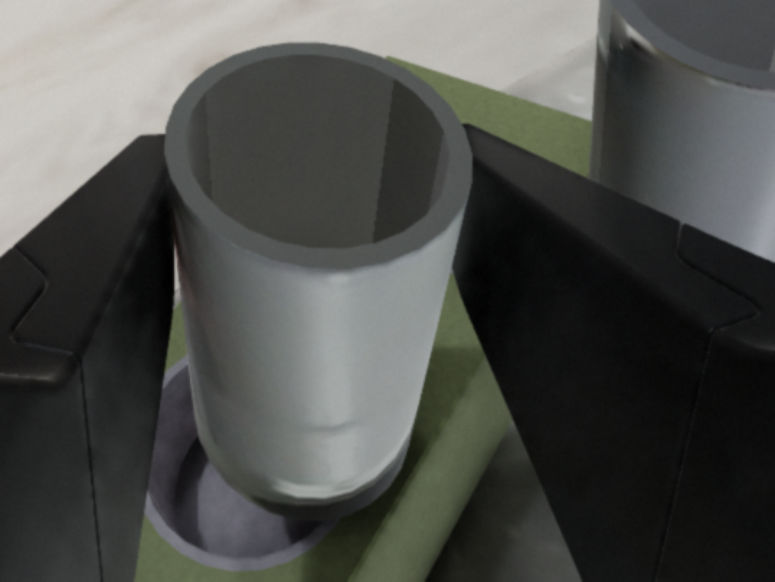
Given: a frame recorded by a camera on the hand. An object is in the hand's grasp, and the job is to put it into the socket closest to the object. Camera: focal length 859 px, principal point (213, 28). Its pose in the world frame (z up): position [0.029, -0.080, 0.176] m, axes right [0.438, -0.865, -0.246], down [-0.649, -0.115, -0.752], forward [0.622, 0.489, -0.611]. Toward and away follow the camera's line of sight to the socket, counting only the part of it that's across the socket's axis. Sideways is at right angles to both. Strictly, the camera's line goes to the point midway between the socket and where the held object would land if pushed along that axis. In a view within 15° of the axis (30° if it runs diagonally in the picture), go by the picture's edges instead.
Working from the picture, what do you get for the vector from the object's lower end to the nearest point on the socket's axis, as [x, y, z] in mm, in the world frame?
[-5.3, 9.8, 0.0]

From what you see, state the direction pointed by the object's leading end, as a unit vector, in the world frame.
[-0.08, 0.19, -0.98]

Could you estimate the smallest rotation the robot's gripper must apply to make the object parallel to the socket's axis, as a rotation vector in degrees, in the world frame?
[-11, -4, 0]

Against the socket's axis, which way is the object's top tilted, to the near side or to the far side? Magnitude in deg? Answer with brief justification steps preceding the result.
Leading end at (300, 407)
50 mm back along its center line: (311, 210)
If it were straight, that would be at (225, 211)
The difference has a component of 29.3 px to the near side
At about 6.49 px/mm, that's 29.3 / 6.49 = 4.5 mm
Its top leans asin(4.5 / 50) = 5° that way, so its leading end points to the far side
=> 5° to the near side

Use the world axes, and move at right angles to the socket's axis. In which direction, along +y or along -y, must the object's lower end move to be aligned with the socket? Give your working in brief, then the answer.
Move right ≈ -10.6 mm, along [0.73, -0.68, 0.00]
Move to the far side ≈ 3.6 mm, along [0.68, 0.73, 0.00]
y: -10.6 × -0.68 + 3.6 × 0.73 = 9.8 mm
=> +y

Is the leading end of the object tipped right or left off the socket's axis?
left

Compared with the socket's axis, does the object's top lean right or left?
right

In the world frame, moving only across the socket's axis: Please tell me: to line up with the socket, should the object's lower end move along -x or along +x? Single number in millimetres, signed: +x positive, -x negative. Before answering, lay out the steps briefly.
Move right ≈ -10.6 mm, along [0.73, -0.68, 0.00]
Move to the far side ≈ 3.6 mm, along [0.68, 0.73, 0.00]
x: -10.6 × 0.73 + 3.6 × 0.68 = -5.3 mm
=> -5.3

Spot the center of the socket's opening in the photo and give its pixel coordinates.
(243, 441)

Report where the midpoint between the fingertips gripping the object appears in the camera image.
(285, 168)

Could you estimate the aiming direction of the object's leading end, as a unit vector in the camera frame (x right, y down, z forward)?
[0.04, 0.76, 0.65]

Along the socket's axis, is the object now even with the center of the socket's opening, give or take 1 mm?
no

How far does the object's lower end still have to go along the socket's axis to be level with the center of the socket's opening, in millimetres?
8.1 mm

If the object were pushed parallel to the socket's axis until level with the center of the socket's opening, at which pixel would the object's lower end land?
(309, 431)
